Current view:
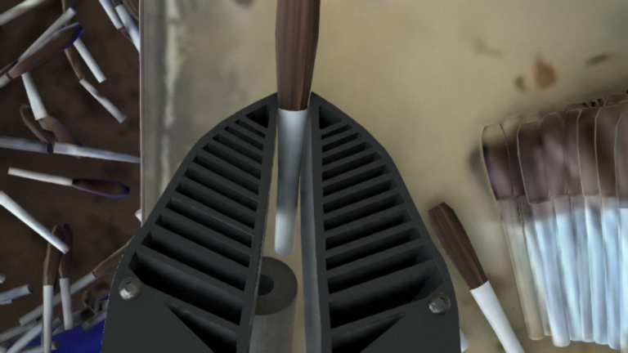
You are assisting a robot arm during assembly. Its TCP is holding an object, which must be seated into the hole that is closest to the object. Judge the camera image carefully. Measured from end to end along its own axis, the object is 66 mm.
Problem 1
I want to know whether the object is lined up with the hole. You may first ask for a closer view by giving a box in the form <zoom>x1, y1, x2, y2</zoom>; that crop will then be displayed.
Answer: <zoom>230, 140, 420, 330</zoom>
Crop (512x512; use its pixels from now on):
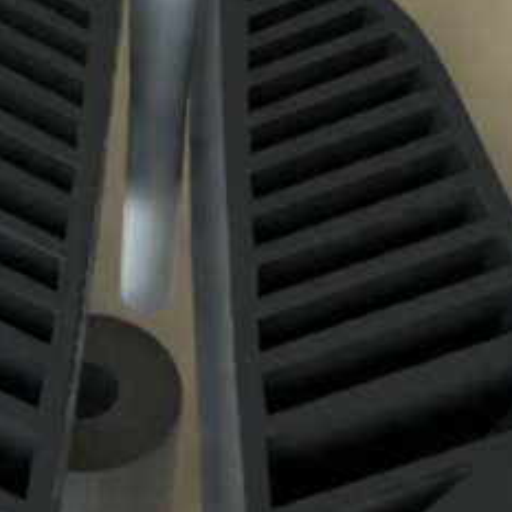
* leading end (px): (147, 293)
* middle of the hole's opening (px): (83, 390)
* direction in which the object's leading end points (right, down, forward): [-0.06, 0.75, 0.66]
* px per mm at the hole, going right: 12.1
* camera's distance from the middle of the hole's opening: 16.5 cm
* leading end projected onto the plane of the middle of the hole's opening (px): (145, 312)
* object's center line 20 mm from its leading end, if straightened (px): (157, 129)
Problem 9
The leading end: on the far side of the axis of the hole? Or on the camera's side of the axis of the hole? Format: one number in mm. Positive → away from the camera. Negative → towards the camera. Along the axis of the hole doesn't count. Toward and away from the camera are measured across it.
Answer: 8.4
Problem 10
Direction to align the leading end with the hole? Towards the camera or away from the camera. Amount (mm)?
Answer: 8.4 mm towards
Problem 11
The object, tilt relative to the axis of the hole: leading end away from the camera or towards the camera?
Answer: towards
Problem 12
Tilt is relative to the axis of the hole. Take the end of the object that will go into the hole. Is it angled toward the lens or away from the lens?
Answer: Toward the lens
